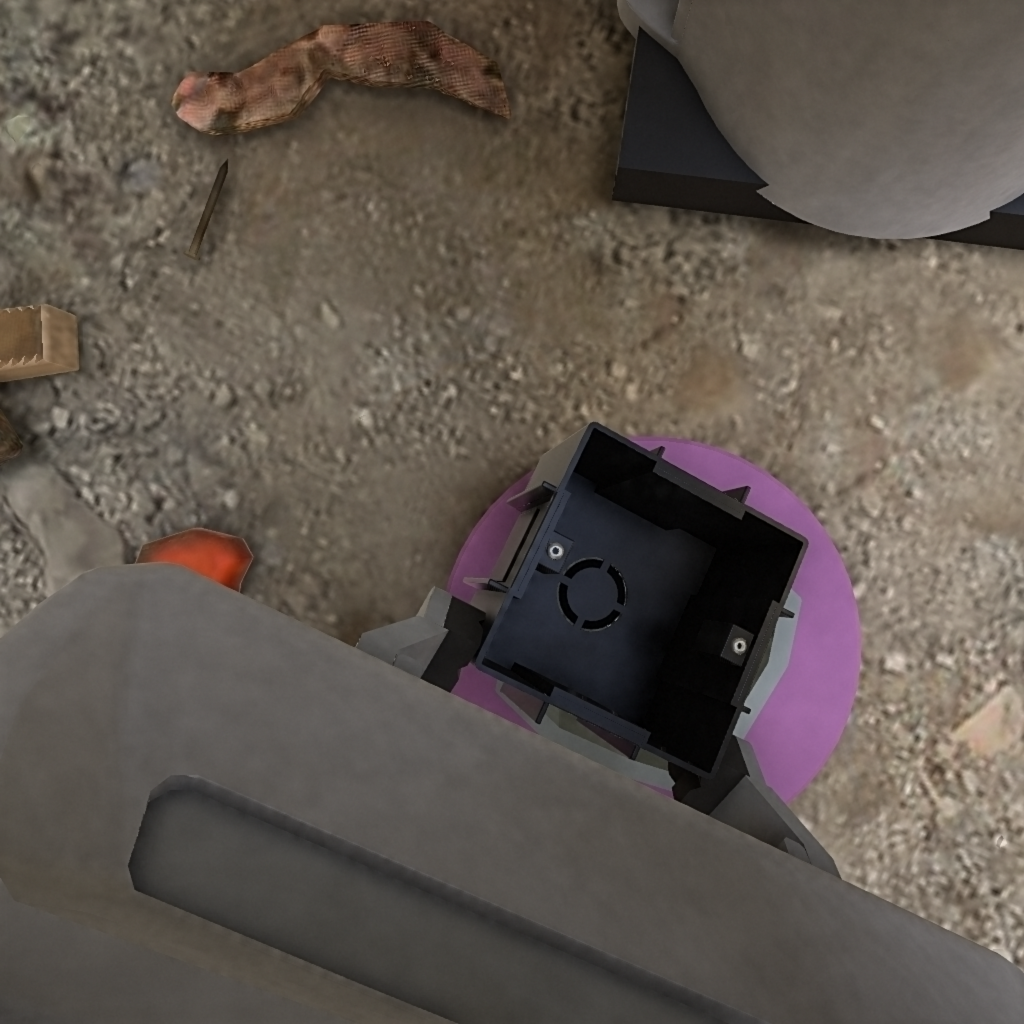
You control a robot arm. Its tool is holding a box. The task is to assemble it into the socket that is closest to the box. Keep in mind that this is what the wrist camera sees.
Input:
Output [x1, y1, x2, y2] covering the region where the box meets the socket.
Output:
[160, 250, 740, 830]
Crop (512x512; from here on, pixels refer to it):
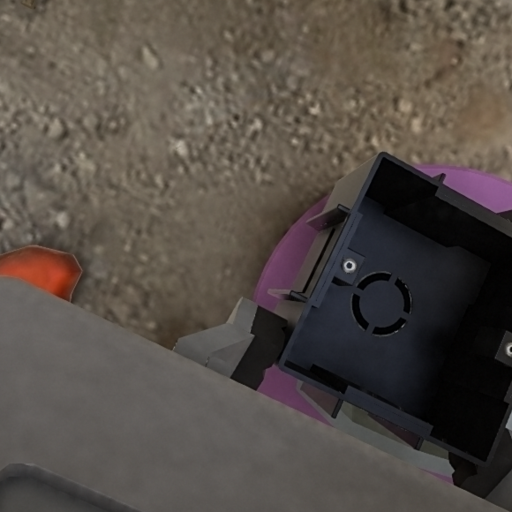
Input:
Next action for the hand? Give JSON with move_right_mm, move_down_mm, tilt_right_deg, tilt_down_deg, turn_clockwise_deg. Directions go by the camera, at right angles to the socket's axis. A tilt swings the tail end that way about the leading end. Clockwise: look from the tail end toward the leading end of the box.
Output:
{"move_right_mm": 19.5, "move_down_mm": 20.0, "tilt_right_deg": -15, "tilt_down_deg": 6, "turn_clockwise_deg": 0}
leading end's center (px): [380, 303]
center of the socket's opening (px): [429, 349]
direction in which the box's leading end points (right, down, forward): [-0.20, 0.09, 0.98]
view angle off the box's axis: 18.3 degrees
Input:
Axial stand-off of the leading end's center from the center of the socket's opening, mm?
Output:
Hard to tell from nearly end-on: roughly 14 to 39 mm. A side view would settle it.
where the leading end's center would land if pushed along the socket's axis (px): [377, 296]
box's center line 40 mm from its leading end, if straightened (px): [388, 322]
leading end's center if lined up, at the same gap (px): [438, 362]
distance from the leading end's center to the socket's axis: 27.9 mm
